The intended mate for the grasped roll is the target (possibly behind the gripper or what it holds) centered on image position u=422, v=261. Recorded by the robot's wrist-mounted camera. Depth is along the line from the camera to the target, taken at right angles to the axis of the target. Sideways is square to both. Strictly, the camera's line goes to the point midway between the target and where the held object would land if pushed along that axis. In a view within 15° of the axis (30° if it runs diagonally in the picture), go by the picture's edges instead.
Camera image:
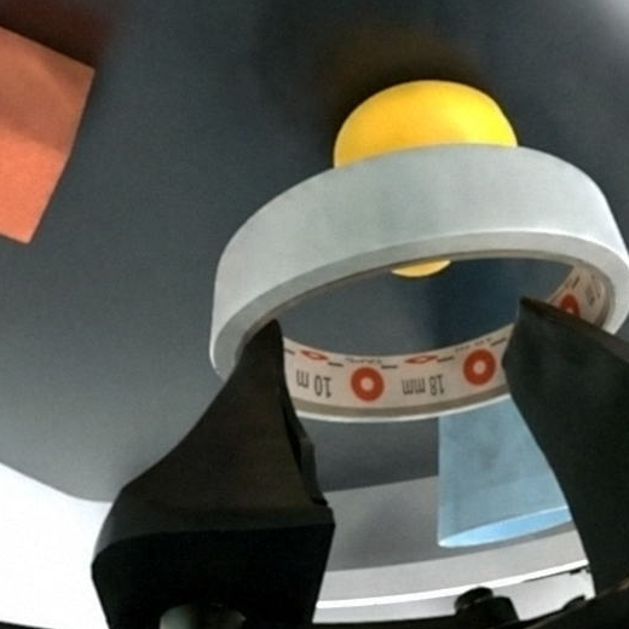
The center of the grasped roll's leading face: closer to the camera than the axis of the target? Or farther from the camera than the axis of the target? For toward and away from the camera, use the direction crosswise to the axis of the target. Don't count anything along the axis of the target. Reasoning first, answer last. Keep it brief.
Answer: Leading end at [417, 285], target at [422, 261]
Gap along the axis ≈ 4.3 mm
Pushed straight on, it lands at [414, 269]
Its miss has a component of 6.0 px farther from the camera
Scale that way ≈ 2.55 px/mm
Offset = 6.0 / 2.55 = 2.4 mm
Answer: farther
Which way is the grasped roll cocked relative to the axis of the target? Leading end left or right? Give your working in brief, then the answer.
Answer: Leading end at [417, 285]
10 mm back along its center line: [424, 325]
If it were straight, that would be at [425, 324]
The difference has a component of 2.1 px left
At about 4.69 px/mm, that's 2.1 / 4.69 = 0.4 mm
Its tail end leans asin(0.4 / 10) = 2° that way, so its leading end points right
Answer: right
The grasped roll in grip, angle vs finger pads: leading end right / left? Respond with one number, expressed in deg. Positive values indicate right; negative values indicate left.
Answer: 4
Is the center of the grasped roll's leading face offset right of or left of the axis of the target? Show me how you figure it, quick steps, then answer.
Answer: Leading end at [417, 285], target at [422, 261]
Gap along the axis ≈ 4.3 mm
Pushed straight on, it lands at [414, 269]
Its miss has a component of 9.3 px left
Scale that way ≈ 4.41 px/mm
Offset = 9.3 / 4.41 = 2.1 mm
Answer: left
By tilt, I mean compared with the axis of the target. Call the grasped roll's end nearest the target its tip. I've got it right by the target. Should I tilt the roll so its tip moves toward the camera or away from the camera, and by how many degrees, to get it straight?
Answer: Tip away from the camera, 3°
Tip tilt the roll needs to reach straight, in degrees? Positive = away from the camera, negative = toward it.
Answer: +3°
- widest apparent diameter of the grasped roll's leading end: 397 px
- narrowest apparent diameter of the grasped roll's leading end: 217 px
